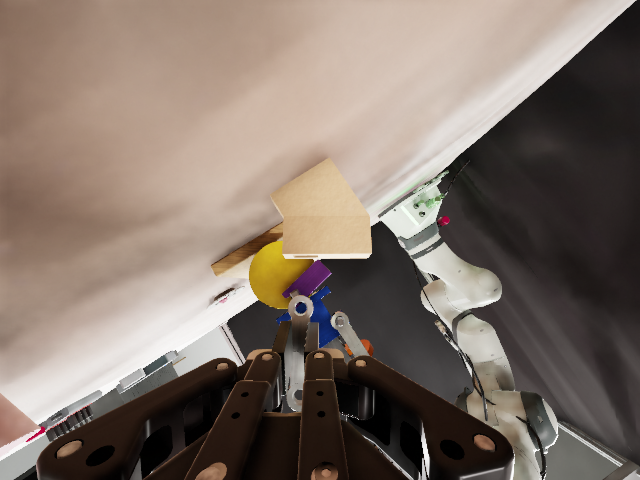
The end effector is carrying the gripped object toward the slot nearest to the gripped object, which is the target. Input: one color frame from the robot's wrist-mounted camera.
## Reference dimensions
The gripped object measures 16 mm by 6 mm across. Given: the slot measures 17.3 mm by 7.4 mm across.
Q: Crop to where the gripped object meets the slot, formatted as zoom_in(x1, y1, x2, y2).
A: zoom_in(200, 240, 410, 450)
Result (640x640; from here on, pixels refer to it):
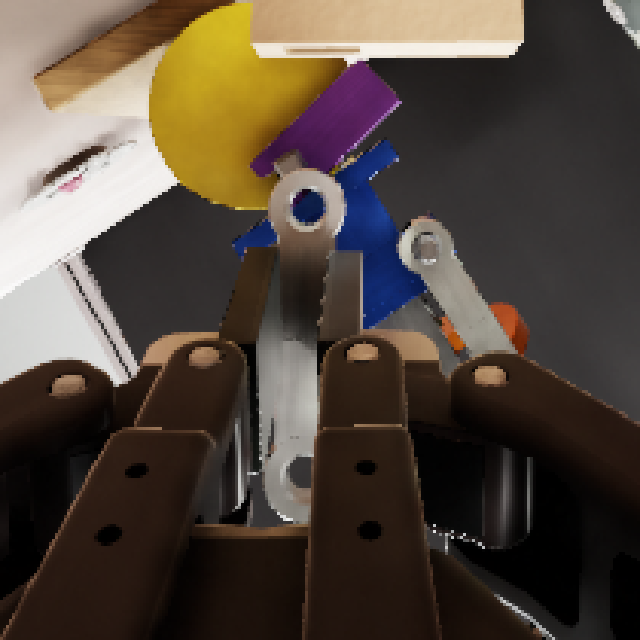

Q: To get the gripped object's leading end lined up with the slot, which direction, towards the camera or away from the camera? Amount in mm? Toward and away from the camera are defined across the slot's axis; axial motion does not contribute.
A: Hard to tell from this view: somewhere between 6.0 mm towards and 8.0 mm away. I'd look again from closer, or from another side.

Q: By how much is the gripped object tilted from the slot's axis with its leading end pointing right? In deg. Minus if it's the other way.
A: 0

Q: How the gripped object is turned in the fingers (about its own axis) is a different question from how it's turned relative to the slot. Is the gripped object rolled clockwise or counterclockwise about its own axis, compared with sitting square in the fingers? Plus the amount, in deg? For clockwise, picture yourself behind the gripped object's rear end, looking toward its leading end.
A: 0°

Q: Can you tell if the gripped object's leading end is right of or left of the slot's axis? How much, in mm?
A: left, 2.8 mm

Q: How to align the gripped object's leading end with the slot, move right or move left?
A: right

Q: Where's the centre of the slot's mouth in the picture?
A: [322, 50]

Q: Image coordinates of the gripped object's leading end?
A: [308, 168]

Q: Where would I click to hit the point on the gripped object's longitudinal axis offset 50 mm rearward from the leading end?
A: [305, 421]

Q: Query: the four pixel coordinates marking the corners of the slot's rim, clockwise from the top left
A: [283, 47], [360, 46], [360, 53], [286, 54]

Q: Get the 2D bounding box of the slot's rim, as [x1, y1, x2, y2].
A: [283, 46, 360, 54]

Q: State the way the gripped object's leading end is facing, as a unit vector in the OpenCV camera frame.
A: [0.00, -0.98, 0.18]

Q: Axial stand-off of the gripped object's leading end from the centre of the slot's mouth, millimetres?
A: 26.7 mm

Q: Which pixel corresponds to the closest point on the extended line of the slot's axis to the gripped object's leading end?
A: [321, 169]

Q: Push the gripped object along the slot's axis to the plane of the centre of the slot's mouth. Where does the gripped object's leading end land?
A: [310, 46]
